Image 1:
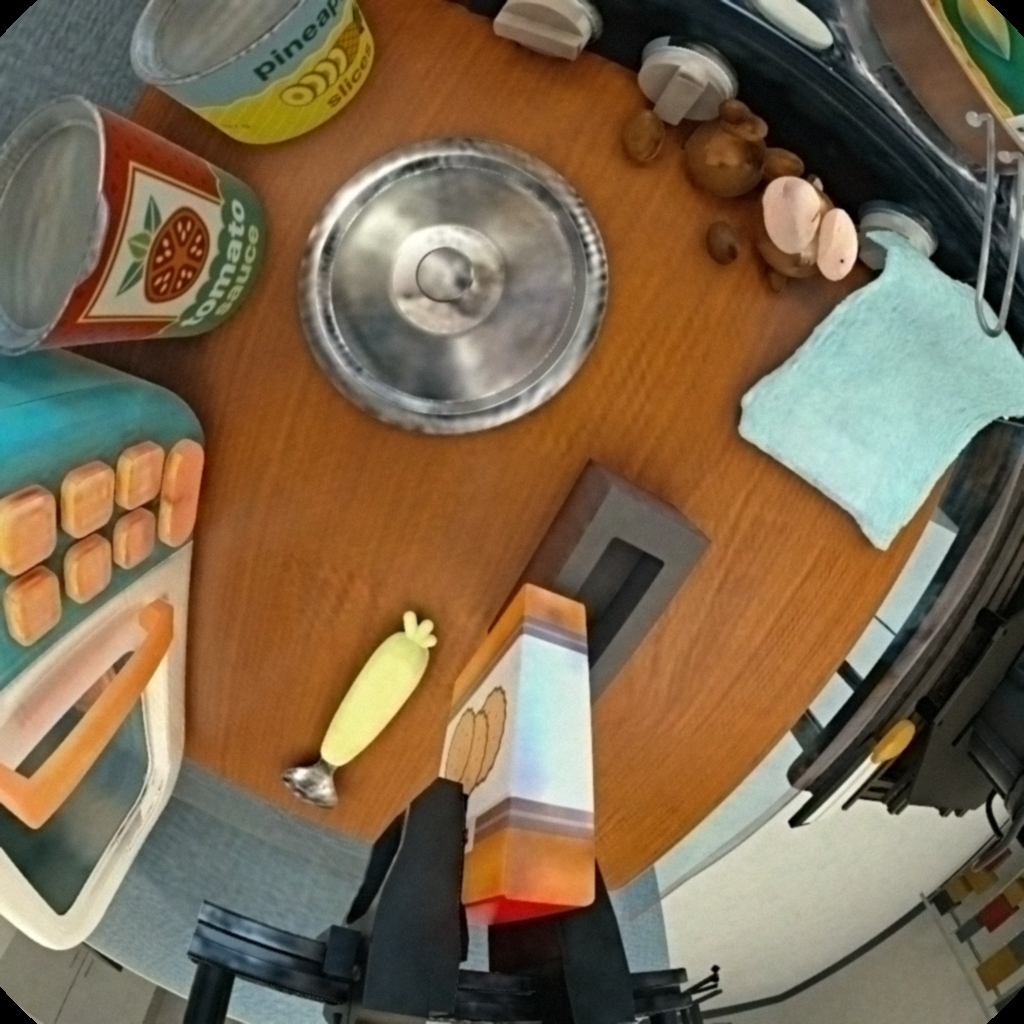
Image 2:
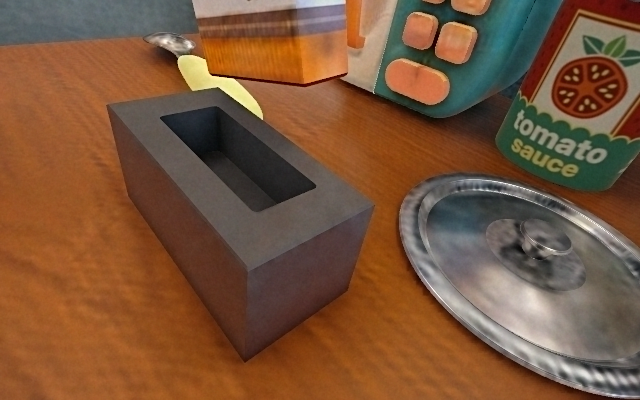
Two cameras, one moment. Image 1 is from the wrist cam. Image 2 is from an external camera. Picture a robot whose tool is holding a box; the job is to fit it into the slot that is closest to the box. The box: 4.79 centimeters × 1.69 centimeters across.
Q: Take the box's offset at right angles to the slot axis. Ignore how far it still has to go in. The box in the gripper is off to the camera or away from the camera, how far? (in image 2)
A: Away from the camera, 22.2 mm.
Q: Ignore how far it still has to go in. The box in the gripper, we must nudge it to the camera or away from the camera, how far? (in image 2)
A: To the camera, 22.2 mm.
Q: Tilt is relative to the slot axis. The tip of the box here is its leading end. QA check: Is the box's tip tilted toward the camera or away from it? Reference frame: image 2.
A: The tip is tilted 12° toward the camera.
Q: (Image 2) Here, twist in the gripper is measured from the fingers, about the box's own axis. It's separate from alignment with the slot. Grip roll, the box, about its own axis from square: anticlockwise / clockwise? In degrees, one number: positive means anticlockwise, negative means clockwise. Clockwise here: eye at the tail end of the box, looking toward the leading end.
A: 3
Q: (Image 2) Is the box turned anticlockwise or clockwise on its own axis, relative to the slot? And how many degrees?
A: 2° anticlockwise
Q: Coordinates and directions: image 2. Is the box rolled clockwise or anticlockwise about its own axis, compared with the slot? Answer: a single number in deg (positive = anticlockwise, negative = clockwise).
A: 2
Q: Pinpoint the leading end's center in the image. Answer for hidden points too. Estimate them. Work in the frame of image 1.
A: [514, 645]
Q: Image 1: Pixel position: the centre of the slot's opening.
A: [595, 617]
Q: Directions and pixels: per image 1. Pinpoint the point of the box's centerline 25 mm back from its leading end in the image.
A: [507, 723]
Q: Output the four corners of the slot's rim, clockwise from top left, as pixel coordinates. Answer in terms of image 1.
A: [613, 535], [666, 562], [578, 686], [527, 666]
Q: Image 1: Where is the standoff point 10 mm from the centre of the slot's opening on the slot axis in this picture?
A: [601, 635]
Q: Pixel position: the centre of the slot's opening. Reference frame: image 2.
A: [232, 149]
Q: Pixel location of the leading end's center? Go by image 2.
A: [272, 76]
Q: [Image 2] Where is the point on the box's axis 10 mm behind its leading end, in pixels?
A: [266, 40]
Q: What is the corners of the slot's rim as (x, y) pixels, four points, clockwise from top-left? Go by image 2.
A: [158, 116], [217, 105], [318, 186], [254, 213]
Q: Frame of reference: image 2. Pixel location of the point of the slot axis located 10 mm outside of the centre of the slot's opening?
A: [231, 114]
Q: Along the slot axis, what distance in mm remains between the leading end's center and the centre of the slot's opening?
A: 12.5 mm
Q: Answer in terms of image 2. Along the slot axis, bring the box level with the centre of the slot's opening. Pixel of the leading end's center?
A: [269, 114]
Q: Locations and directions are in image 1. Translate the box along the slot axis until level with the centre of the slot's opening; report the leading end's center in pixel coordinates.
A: [513, 622]
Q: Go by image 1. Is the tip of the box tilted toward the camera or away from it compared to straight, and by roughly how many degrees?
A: Toward the camera, 15°
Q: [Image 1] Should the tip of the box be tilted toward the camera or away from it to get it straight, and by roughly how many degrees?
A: Away from the camera, 15°
